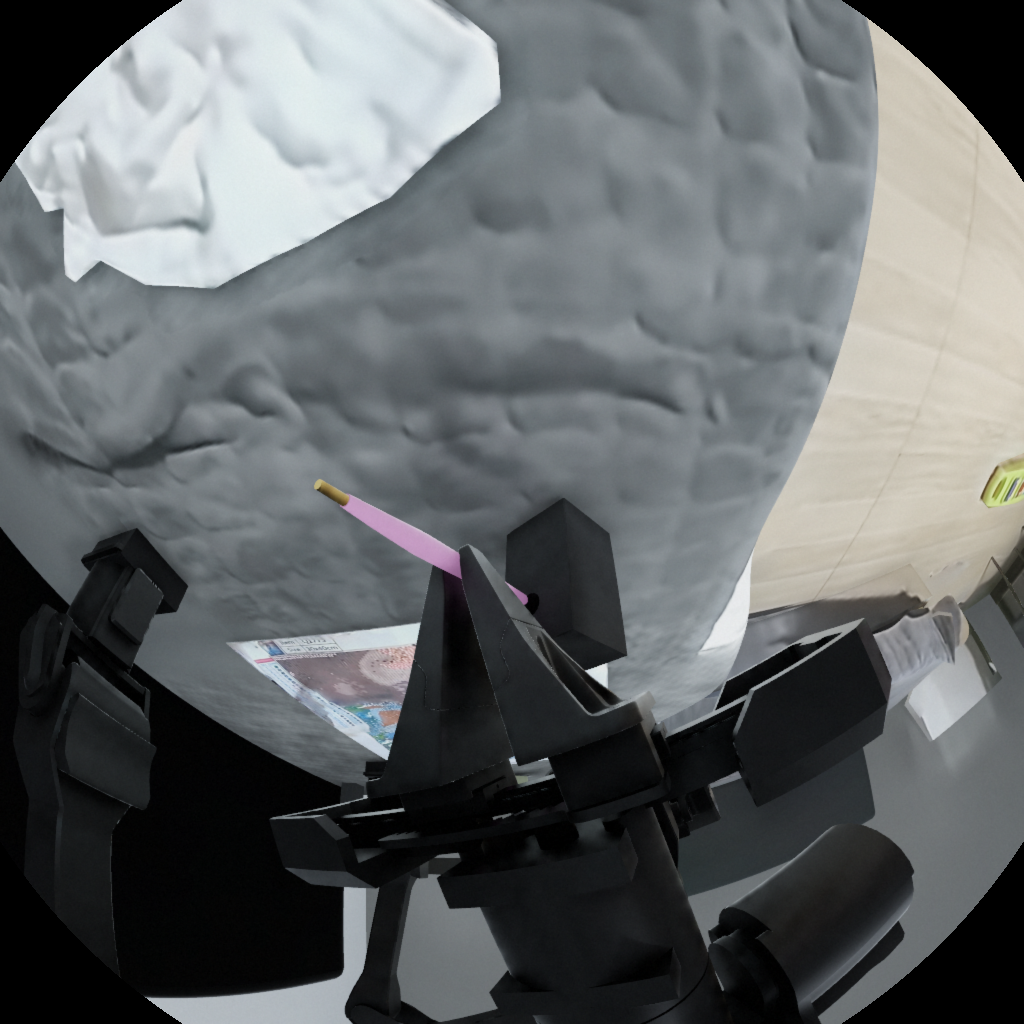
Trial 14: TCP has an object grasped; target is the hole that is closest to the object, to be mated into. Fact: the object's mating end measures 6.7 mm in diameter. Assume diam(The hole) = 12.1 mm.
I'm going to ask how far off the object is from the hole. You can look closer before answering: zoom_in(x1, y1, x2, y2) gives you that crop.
zoom_in(480, 550, 580, 650)
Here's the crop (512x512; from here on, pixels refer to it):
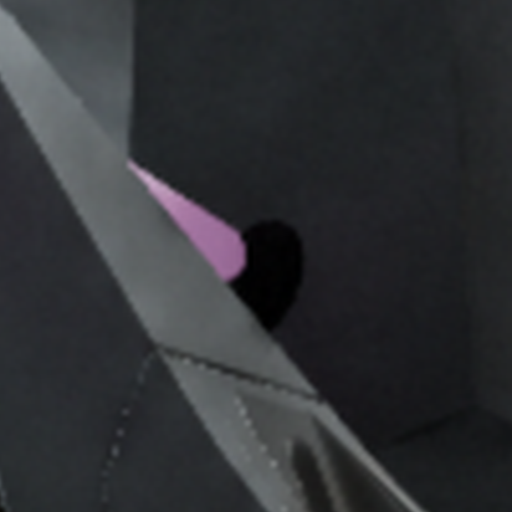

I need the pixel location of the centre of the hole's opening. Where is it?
(253, 283)

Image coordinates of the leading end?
(220, 256)

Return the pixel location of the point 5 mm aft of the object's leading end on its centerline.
(198, 244)

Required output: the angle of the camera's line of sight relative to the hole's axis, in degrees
51°

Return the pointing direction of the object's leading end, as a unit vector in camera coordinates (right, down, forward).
[0.40, 0.38, 0.84]

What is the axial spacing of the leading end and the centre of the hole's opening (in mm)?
2.0 mm

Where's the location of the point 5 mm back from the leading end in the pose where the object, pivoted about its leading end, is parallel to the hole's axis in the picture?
(179, 235)

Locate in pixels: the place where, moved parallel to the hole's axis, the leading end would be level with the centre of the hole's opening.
(235, 264)

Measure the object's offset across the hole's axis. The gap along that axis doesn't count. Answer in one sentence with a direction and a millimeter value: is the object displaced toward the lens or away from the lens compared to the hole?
It is displaced 3.6 mm away from the lens.

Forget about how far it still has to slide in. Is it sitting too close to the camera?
No

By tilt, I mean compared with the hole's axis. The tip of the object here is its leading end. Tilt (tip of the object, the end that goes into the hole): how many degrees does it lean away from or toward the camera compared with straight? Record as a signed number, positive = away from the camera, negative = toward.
28°

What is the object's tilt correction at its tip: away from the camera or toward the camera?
The tip needs 28° toward the camera.

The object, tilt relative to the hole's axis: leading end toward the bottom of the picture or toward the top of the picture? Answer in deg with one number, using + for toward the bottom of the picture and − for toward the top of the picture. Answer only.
0
